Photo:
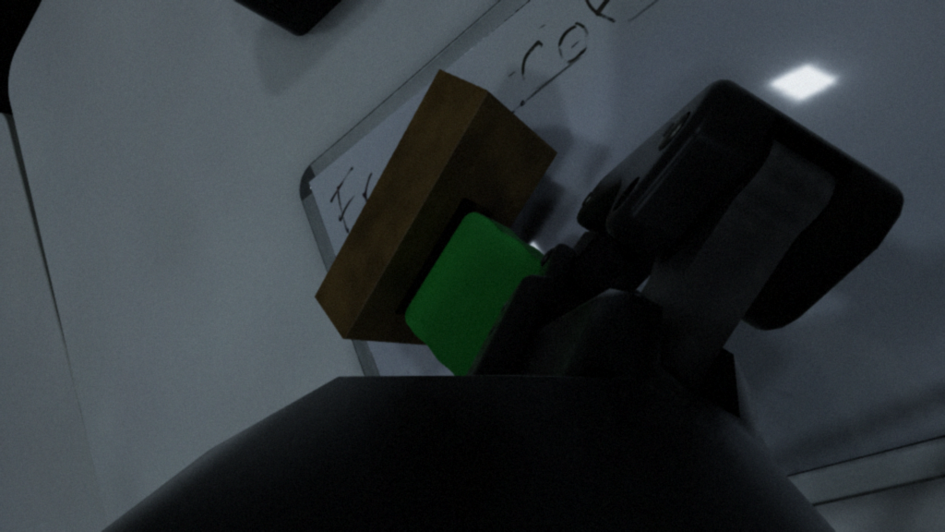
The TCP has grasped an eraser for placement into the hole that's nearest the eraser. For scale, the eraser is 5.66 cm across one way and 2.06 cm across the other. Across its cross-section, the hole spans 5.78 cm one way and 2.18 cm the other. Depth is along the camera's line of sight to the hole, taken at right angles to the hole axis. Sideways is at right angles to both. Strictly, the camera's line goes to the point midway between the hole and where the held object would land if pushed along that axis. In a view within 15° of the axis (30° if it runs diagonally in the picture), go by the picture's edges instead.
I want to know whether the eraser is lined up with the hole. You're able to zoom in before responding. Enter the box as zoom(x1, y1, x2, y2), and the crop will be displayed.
zoom(330, 170, 530, 370)
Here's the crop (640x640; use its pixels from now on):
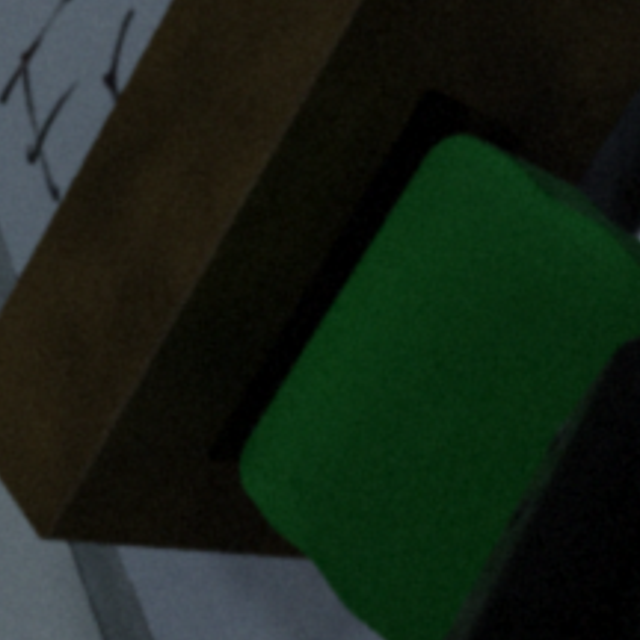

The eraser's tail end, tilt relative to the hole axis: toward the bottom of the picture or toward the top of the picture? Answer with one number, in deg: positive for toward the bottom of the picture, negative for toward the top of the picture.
0

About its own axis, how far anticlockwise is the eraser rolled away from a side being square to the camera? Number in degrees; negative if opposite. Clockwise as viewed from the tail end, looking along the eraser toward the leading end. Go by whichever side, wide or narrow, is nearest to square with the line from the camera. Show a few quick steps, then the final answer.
Across its leading end, its midline runs from x=282, y=463 to x=482, y=151
Square to the camera, that would run from x=249, y=452 to x=508, y=172
So it's rolled about 17° anticlockwise
=> 17

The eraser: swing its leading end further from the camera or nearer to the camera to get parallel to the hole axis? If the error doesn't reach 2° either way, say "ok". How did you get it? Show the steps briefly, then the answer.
If it were straight, the eraser would be seen about 51° from end-on
It's seen about 54° from end-on
Its tail end leans 54 - 51 = 3° further from the camera, so its leading end points nearer to the camera
=> further

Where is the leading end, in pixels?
x=379, y=311

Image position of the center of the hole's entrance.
x=368, y=295

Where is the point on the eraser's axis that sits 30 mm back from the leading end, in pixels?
x=527, y=446

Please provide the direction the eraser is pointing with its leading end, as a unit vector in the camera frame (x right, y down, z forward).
[-0.63, -0.55, 0.55]

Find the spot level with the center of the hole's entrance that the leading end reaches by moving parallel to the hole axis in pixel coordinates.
x=366, y=299

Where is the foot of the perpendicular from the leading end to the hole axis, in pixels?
x=382, y=307
